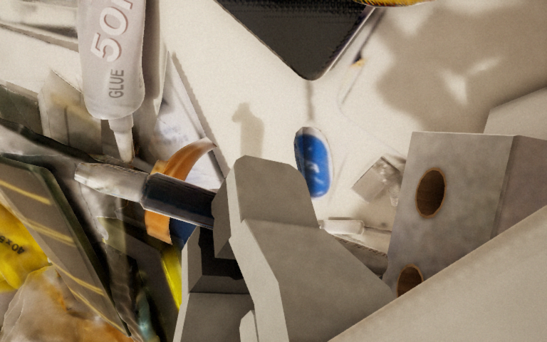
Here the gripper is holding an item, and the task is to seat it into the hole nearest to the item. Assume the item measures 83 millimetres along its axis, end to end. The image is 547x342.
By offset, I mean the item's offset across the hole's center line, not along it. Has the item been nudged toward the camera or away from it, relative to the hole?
Away from it
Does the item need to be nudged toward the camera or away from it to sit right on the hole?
Toward it
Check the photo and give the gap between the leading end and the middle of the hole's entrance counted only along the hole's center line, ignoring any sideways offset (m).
0.006 m
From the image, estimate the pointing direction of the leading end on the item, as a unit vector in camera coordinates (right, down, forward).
[0.90, 0.33, 0.30]
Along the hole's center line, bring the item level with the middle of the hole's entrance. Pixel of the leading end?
(402, 267)
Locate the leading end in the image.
(382, 265)
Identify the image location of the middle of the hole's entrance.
(409, 288)
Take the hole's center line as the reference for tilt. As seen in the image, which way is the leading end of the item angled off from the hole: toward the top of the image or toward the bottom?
bottom
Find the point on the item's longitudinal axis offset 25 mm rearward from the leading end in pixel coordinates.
(306, 241)
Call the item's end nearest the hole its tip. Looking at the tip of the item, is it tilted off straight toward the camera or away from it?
Away
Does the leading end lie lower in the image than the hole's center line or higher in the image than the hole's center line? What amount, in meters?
higher, 0.006 m
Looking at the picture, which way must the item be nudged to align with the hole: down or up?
Down
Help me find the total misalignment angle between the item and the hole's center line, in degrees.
13.5 deg
